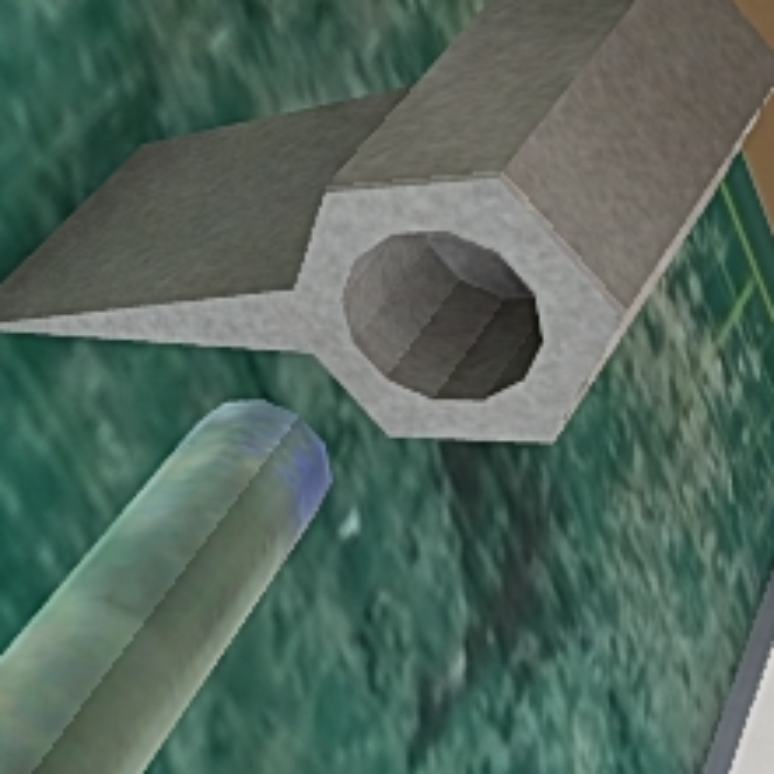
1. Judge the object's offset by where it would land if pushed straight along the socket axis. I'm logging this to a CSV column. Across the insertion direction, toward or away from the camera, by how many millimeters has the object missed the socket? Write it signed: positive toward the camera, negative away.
4.5

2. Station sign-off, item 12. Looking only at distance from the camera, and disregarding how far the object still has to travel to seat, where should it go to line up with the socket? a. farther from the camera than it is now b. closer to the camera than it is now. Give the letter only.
a

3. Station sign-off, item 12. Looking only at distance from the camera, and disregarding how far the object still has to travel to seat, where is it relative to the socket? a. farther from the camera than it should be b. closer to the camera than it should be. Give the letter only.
b

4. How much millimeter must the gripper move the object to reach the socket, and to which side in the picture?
3.7 mm to the right

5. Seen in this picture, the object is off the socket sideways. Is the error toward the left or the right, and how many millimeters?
Toward the left, 3.7 mm

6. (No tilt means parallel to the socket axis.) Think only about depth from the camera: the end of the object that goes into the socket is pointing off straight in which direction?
Away from the camera
